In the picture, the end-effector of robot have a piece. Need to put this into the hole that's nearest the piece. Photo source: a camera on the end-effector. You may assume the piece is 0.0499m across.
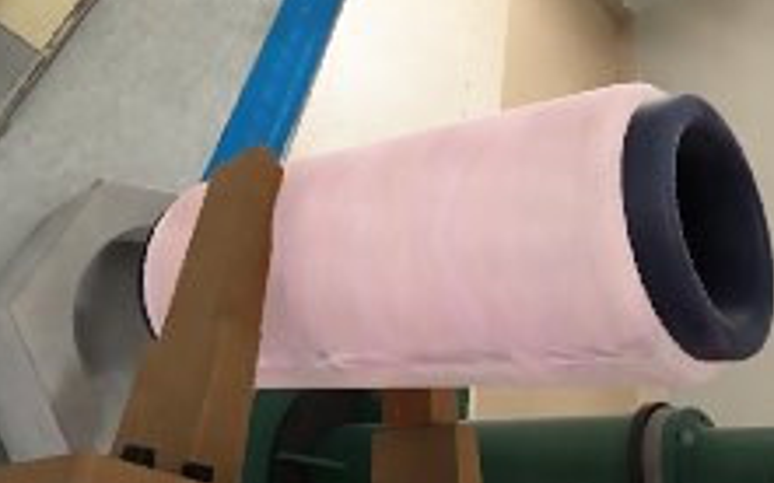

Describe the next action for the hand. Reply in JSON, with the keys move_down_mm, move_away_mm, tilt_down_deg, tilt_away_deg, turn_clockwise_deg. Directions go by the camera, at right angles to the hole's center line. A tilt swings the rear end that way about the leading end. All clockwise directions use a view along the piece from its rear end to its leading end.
{"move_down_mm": 4.4, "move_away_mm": -4.1, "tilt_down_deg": -6, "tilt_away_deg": 4, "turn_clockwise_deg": 0}
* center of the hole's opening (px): (165, 316)
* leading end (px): (224, 280)
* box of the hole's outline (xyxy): [73, 224, 242, 417]
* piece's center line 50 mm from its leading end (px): (360, 264)
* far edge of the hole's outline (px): (239, 292)
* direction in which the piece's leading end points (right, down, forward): [-0.63, 0.21, 0.74]
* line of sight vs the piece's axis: 32°
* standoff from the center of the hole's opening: 24 mm
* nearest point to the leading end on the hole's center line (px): (215, 301)
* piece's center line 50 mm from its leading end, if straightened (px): (365, 234)
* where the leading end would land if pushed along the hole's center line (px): (174, 296)
